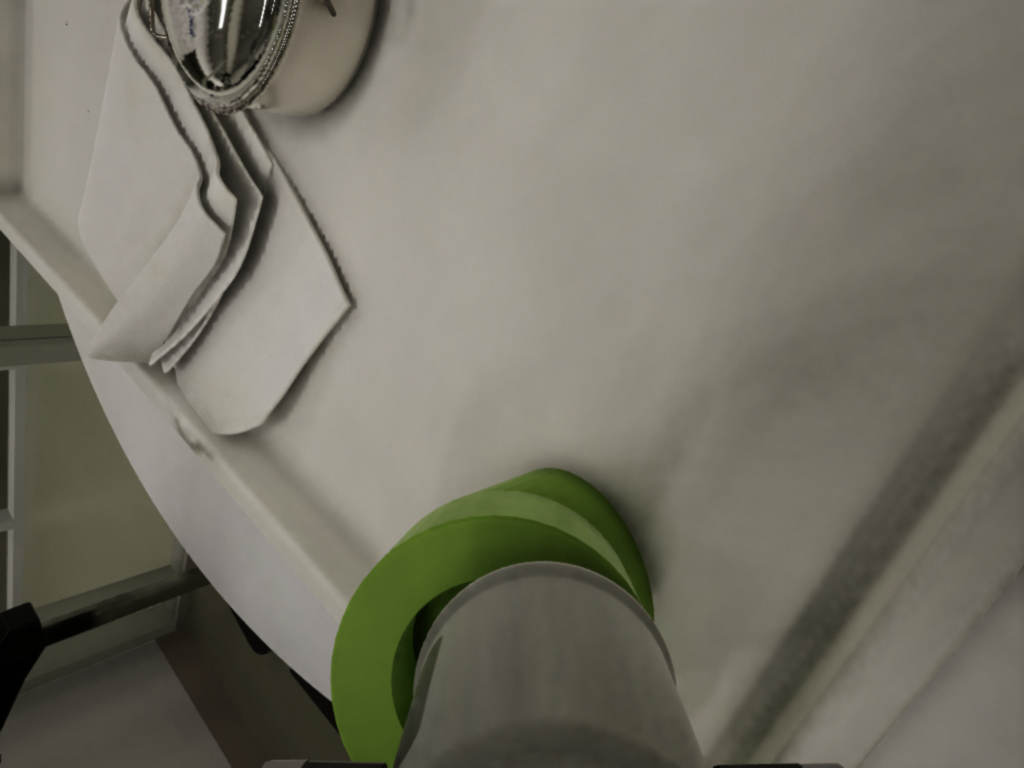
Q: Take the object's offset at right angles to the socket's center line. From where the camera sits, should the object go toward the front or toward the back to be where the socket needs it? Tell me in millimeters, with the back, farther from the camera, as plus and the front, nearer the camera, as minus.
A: +13 mm
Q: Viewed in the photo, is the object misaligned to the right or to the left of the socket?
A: Right
